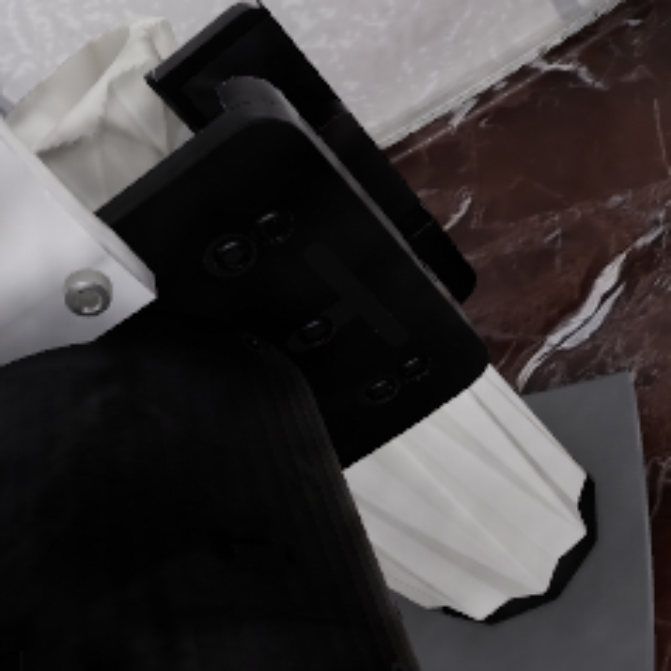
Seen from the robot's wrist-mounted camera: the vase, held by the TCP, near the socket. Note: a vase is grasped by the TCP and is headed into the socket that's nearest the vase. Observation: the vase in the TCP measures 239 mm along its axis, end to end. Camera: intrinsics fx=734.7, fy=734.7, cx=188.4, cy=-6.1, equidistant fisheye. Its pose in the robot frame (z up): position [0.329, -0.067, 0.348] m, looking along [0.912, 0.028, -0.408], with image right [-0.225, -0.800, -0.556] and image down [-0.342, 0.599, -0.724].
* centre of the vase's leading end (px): (493, 525)
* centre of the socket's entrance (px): (495, 525)
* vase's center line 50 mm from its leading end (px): (435, 480)
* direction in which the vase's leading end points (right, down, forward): [0.64, 0.74, 0.18]
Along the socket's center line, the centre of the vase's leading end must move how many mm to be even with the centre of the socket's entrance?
Unclear at this size: about 4 to 39 mm. A closer look would settle it.
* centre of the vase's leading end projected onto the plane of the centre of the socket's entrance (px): (504, 533)
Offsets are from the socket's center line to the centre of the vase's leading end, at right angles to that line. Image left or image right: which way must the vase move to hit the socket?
Image left
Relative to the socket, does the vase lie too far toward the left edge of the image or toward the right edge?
It lies too far toward the right edge.
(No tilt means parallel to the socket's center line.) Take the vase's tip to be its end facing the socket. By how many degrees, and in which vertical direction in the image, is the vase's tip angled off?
12° down
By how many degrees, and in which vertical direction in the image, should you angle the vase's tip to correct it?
12° up
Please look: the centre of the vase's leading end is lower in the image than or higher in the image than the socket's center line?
lower
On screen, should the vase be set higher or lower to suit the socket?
higher
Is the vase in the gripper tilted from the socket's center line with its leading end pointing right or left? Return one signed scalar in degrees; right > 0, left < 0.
7
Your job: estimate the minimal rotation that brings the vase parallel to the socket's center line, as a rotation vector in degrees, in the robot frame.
[4, -13, 0]
